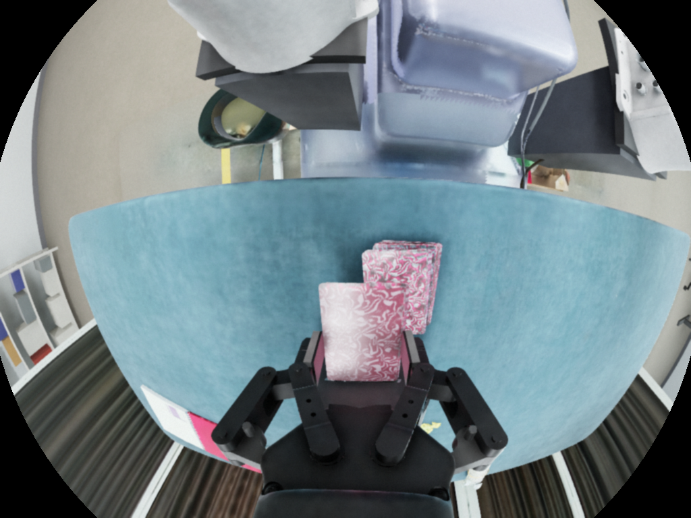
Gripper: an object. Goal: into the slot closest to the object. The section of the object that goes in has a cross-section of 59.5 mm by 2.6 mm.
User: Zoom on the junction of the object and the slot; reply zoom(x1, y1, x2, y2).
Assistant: zoom(280, 260, 450, 430)
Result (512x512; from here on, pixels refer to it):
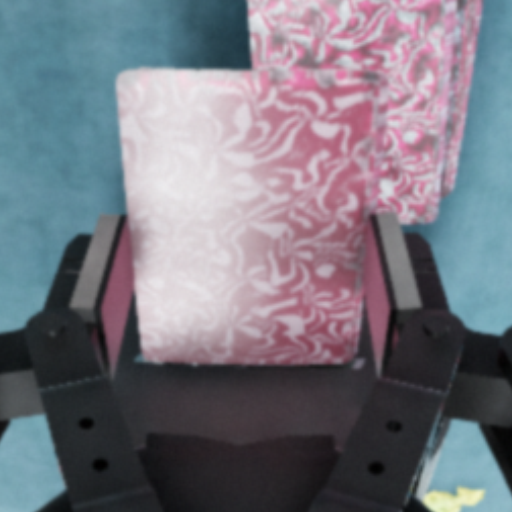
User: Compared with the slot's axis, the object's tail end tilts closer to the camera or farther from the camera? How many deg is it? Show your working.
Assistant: Leading end at [250, 364]
50 mm back along its center line: [253, 221]
If it were straight, that would be at [254, 225]
The difference has a component of 3.4 px farther from the camera
At about 2.47 px/mm, that's 3.4 / 2.47 = 1.4 mm
Its tail end leans asin(1.4 / 50) = 2° that way, so its leading end points closer to the camera
=> 2° farther
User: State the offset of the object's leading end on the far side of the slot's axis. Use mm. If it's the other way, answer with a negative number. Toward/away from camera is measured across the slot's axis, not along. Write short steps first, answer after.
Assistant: Leading end at [250, 364], slot at [250, 362]
Gap along the axis ≈ 3.3 mm
Pushed straight in, it lands at [249, 371]
Its miss has a component of 9.0 px closer to the camera
Scale that way ≈ 2.54 px/mm
Offset = 9.0 / 2.54 = 3.5 mm
=> -3.5
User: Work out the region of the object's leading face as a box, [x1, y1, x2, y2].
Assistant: [148, 357, 349, 367]
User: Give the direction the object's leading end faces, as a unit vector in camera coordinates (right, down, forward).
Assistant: [0.02, 0.95, 0.31]
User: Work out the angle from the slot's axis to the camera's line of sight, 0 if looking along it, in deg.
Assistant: 42
